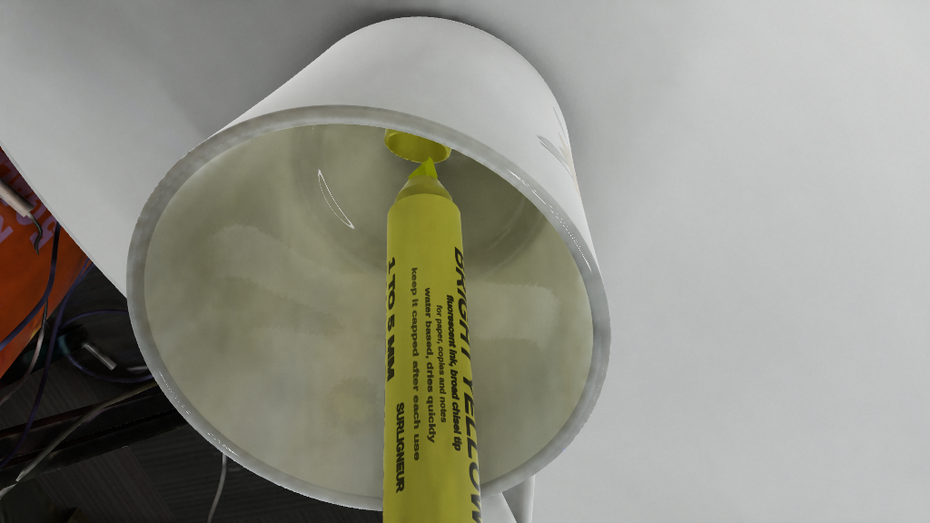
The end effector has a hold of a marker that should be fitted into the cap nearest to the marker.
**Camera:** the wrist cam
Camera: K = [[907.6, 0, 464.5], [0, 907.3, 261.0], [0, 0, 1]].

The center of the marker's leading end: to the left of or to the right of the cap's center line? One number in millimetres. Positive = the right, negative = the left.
2
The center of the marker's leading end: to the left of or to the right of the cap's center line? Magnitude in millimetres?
Right, 2 mm
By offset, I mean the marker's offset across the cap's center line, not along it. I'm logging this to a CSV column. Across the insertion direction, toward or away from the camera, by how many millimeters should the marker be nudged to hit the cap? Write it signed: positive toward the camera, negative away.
-8
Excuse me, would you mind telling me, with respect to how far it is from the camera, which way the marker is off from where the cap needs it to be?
Too near the camera
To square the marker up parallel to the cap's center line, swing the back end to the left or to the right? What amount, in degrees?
Left, 10°
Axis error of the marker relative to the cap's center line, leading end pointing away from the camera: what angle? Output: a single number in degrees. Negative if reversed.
18
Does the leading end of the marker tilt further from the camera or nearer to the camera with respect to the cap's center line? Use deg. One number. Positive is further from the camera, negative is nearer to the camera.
18
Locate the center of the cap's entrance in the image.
(416, 148)
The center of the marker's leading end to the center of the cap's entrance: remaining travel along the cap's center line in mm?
7 mm
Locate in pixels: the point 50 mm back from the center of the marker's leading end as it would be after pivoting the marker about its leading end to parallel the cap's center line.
(378, 373)
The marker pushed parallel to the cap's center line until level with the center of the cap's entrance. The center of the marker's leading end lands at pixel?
(430, 135)
